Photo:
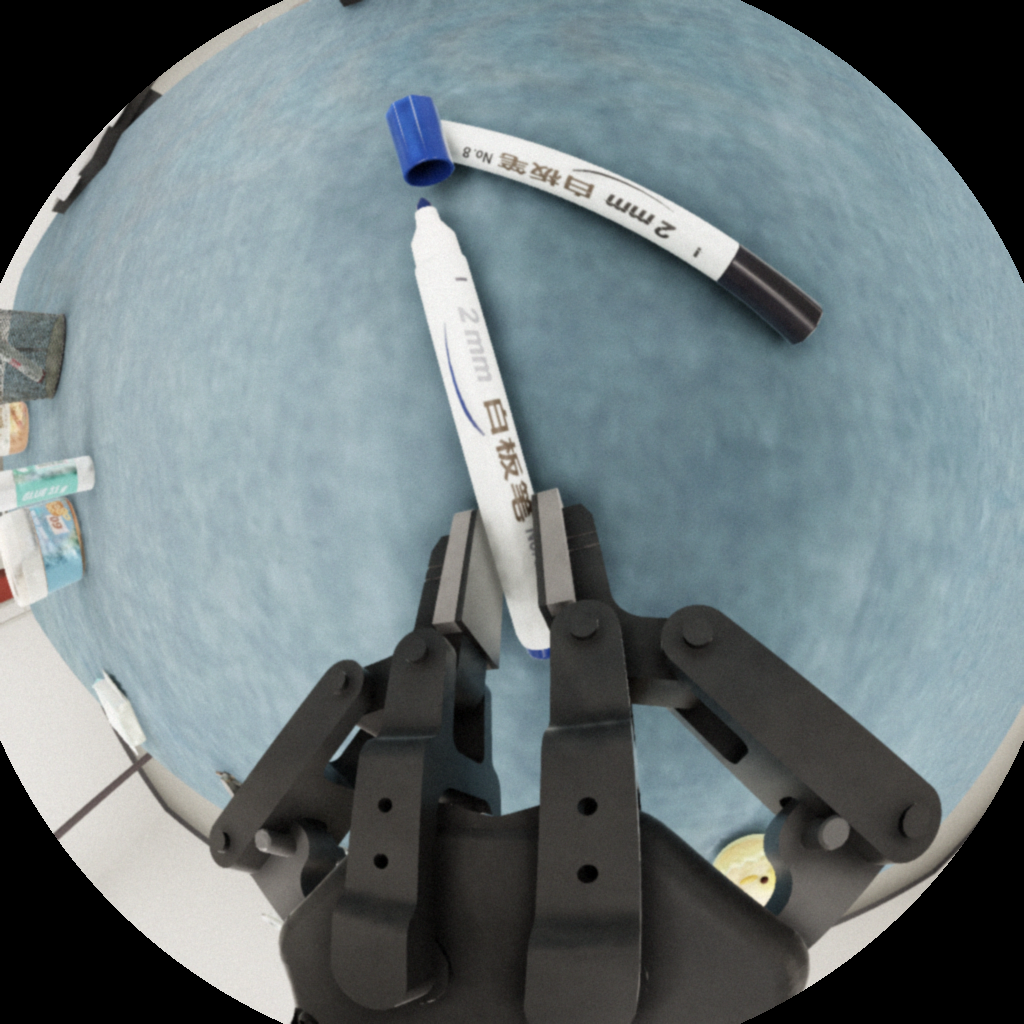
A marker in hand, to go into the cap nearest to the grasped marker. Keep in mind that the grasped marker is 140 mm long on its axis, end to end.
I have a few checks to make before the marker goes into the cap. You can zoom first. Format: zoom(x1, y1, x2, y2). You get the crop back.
zoom(340, 130, 530, 320)
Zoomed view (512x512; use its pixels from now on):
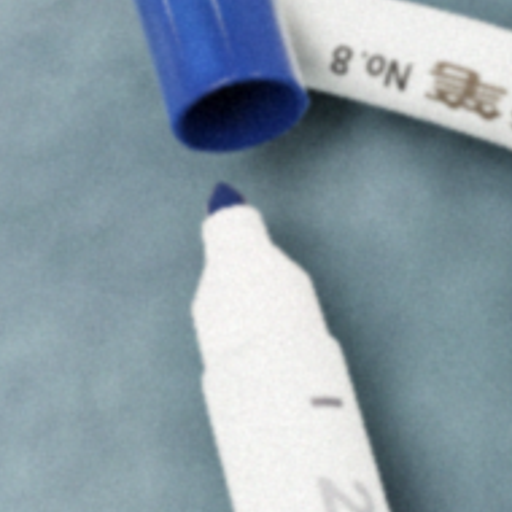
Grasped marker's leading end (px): [220, 186]
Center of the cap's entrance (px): [240, 116]
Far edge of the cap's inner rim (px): [248, 145]
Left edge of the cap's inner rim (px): [181, 133]
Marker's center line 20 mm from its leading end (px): [258, 319]
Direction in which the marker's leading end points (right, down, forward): [-0.27, -0.95, -0.16]
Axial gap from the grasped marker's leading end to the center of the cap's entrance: 0.0053 m
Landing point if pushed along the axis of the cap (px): [211, 152]
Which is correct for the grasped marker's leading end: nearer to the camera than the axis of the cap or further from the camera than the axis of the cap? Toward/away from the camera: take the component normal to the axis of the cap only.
Further
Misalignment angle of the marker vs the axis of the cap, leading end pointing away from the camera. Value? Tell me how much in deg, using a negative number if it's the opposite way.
6
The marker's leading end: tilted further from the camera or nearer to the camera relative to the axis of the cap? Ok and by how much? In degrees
6° further
